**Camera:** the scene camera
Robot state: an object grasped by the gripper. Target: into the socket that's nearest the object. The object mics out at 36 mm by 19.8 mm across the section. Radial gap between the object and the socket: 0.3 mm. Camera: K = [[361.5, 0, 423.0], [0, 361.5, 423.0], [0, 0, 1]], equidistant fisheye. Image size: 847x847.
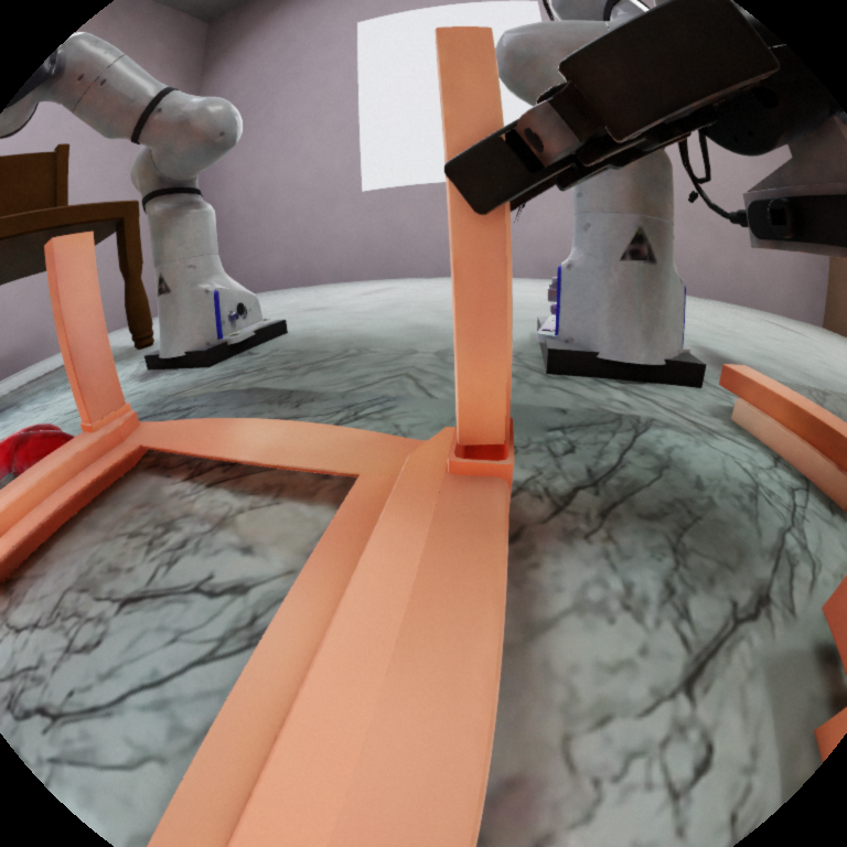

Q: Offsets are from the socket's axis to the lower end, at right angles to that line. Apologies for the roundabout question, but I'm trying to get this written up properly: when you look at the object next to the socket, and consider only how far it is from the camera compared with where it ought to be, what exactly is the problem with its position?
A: It's too far from the camera
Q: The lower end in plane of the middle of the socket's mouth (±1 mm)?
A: yes
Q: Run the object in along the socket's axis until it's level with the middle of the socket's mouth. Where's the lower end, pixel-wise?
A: (479, 424)
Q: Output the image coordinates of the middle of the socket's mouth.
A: (483, 436)
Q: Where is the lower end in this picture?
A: (479, 423)
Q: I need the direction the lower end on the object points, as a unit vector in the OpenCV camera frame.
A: [0.06, 0.90, 0.43]
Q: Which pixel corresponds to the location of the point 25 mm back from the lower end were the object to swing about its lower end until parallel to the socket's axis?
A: (480, 367)
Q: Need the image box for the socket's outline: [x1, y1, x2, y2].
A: [452, 415, 509, 461]
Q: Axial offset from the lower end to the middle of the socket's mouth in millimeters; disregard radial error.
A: 0.2 mm
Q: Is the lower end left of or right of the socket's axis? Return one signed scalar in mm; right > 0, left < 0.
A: -1.6
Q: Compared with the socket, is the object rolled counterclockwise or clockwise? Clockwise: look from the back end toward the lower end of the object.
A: counterclockwise
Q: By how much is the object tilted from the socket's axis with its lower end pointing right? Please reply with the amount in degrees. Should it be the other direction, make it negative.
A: 1
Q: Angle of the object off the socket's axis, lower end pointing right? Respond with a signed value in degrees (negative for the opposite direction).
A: 1
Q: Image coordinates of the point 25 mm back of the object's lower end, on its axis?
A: (480, 367)
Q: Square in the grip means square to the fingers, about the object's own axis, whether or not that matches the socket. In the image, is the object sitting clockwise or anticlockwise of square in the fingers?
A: anticlockwise
